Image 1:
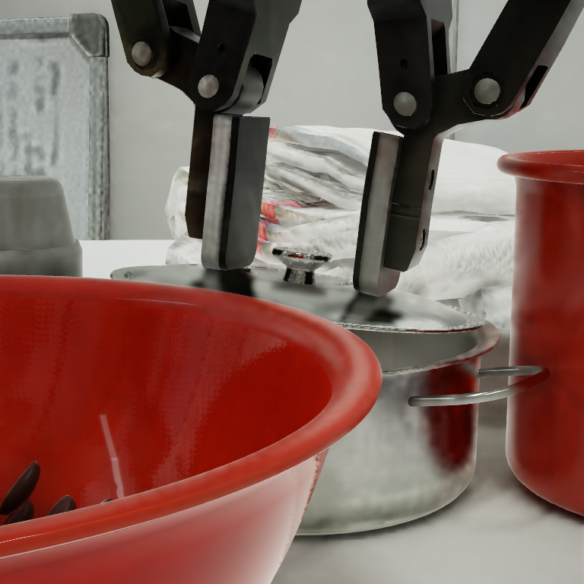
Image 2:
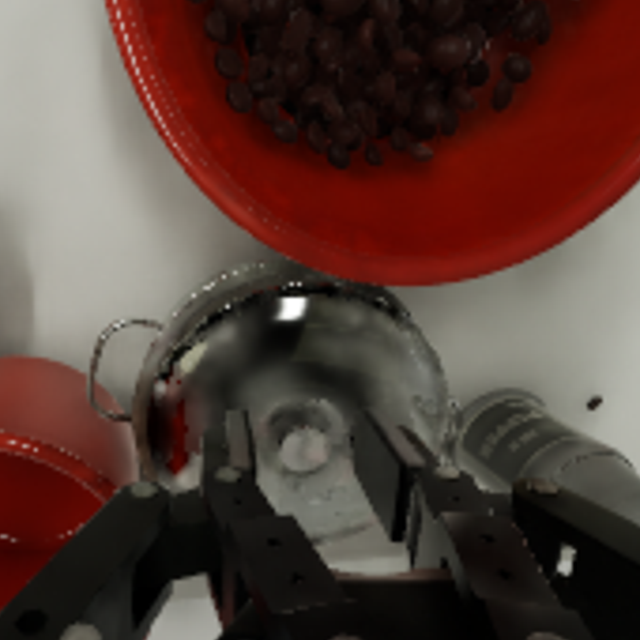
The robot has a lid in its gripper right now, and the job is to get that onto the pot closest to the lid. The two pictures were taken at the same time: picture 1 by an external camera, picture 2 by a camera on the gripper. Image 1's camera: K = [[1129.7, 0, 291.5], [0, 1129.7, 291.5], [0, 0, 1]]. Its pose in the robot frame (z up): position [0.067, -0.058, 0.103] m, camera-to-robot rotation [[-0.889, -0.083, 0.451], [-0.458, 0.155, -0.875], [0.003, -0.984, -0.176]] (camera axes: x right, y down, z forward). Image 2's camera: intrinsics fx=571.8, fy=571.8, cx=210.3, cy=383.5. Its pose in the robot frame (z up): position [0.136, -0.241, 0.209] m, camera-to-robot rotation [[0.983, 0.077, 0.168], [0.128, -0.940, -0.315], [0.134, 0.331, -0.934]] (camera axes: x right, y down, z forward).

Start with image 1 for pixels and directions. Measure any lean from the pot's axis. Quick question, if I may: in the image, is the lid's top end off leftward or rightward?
It is off 7° rightward.
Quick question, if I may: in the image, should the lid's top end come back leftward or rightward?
It should come back 7° leftward.
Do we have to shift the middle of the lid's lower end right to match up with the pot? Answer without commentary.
yes
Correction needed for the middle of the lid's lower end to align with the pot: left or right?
right
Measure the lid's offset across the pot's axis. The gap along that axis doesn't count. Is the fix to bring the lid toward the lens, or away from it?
Toward the lens, 2 mm.
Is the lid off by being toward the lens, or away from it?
Away from the lens, 2 mm.
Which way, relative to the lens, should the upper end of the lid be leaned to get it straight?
Toward the lens
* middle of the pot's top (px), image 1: (299, 327)
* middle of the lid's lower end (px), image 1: (296, 297)
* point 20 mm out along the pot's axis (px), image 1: (299, 248)
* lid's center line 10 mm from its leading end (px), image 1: (302, 258)
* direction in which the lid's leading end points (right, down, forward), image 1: [-0.13, 0.99, 0.11]
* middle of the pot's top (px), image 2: (287, 415)
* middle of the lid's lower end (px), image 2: (298, 429)
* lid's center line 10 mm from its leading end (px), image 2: (304, 447)
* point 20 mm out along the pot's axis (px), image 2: (305, 441)
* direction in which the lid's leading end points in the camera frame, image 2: [-0.04, -0.43, 0.90]
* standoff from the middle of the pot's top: 7 mm
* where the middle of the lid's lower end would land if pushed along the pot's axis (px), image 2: (292, 420)
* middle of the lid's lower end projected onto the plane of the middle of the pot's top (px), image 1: (296, 325)
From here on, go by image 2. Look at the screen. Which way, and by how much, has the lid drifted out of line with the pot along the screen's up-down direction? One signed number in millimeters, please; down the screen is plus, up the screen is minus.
+2 mm
